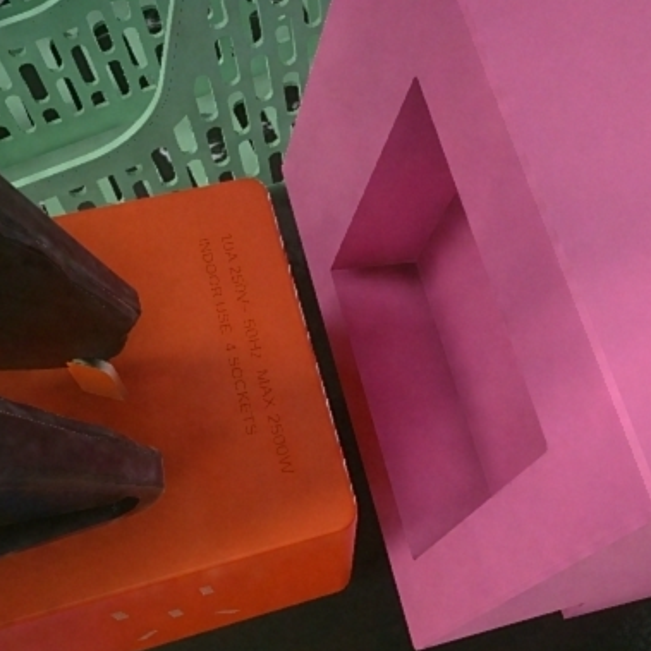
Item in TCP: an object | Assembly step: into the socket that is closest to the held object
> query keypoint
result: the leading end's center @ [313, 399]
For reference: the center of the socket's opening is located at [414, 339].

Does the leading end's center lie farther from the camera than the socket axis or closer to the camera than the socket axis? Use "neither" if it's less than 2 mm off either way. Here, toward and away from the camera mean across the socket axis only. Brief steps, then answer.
Leading end at [313, 399], socket at [414, 339]
Gap along the axis ≈ 12.8 mm
Pushed straight in, it lands at [379, 388]
Its miss has a component of 41.4 px farther from the camera
Scale that way ≈ 2.09 px/mm
Offset = 41.4 / 2.09 = 19.8 mm
Final answer: farther
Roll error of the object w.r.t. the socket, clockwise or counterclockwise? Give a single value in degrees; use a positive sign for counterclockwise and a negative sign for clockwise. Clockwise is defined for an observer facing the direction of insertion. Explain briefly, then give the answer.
Across its leading end, its midline runs from [274, 258] to [357, 557]
Matched to the socket, that would run from [274, 259] to [357, 557]
So it's rolled about 1° clockwise
Final answer: -1
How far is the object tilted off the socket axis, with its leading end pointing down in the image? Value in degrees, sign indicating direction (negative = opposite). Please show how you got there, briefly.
Leading end at [313, 399]
30 mm back along its center line: [143, 442]
If it were straight, that would be at [140, 426]
The difference has a component of 17.6 px down in the image
At about 5.9 px/mm, that's 17.6 / 5.9 = 3.0 mm
Its rear end leans asin(3.0 / 30) = 6° that way, so its leading end points up in the image
Final answer: -6
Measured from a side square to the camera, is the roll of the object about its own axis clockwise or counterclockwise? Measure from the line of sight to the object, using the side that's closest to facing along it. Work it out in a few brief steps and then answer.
Across its leading end, its midline runs from [274, 258] to [357, 557]
Square to the camera, that would run from [273, 241] to [353, 558]
So it's rolled about 19° counterclockwise
Final answer: counterclockwise
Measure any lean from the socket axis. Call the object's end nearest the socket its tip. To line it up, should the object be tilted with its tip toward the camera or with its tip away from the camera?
Tilt it 12° with its tip away from the camera.
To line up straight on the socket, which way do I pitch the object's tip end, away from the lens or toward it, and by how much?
Away from the lens, 12°
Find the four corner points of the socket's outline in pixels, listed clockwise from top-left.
[415, 72], [549, 449], [413, 561], [329, 270]
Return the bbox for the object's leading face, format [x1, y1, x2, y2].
[264, 174, 362, 583]
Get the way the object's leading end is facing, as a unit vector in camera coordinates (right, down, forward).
[0.95, -0.24, 0.20]
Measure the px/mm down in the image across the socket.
6.0
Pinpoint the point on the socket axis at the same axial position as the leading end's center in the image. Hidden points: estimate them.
[341, 349]
